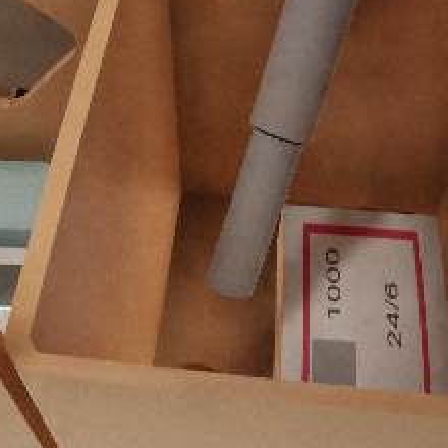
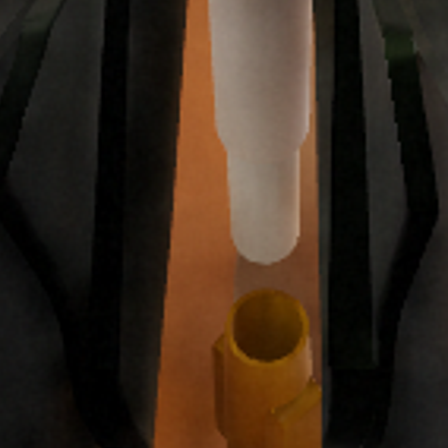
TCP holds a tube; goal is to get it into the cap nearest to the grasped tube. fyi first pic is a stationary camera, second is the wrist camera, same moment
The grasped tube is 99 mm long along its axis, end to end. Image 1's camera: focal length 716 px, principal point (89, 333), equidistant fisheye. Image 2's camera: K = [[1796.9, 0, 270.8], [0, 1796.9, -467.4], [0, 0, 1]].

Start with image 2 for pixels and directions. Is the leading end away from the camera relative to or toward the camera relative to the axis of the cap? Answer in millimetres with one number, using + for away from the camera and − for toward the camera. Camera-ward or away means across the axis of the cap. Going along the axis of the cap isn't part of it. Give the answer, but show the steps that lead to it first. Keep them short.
Image 2: leading end at (265, 230), cap at (266, 327)
Image 1: leading end at (228, 286), cap at (208, 375)
Let g be the gap along the axis, d the offset away from image 2's camera, and s the offset to the right in image 2
s ≈ -0.1 mm
In image 2 it looks 10.0 mm out along the axis: 0.5 g + 0.86 d = 10.0
In image 1 it looks 14.3 mm out along the axis: 0.93 g + 0.34 d + 0.11 s = 14.3
Solving: g = 14.1 mm, d = 3.4 mm
Final answer: 3.4
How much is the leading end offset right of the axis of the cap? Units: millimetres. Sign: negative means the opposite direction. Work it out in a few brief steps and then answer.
Leading end at (265, 230), cap at (266, 327)
Gap along the axis ≈ 14.2 mm
Pushed straight in, it lands at (265, 300)
Its miss has a component of 1.2 px left
Scale that way ≈ 8.59 px/mm
Offset = 1.2 / 8.59 = 0.1 mm
Final answer: -0.1
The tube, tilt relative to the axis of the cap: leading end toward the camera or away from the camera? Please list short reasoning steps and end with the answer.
If it were straight, the tube would be seen about 33° from end-on
It's seen about 24° from end-on
Its tail end leans 33 - 24 = 9° toward the camera, so its leading end points away from the camera
Final answer: away
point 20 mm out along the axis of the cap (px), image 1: (244, 257)
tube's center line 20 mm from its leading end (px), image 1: (268, 169)
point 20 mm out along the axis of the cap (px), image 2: (266, 226)
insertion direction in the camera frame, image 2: [0.00, 0.81, 0.59]
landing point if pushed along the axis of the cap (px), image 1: (204, 367)
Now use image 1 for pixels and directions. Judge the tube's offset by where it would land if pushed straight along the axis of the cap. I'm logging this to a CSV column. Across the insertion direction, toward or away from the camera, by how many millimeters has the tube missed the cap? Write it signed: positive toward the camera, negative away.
-3.1
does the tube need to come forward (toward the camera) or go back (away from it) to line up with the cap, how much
forward, 3.1 mm
